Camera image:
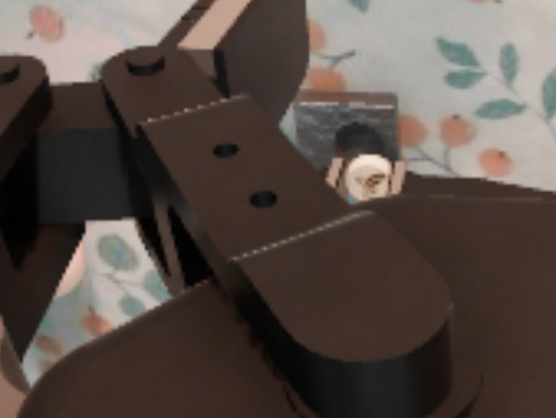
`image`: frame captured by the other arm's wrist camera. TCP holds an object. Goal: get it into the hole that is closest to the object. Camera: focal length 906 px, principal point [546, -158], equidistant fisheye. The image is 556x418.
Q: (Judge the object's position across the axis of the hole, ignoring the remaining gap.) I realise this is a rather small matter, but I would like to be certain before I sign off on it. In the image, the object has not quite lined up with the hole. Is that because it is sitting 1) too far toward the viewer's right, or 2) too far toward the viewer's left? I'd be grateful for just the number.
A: 1
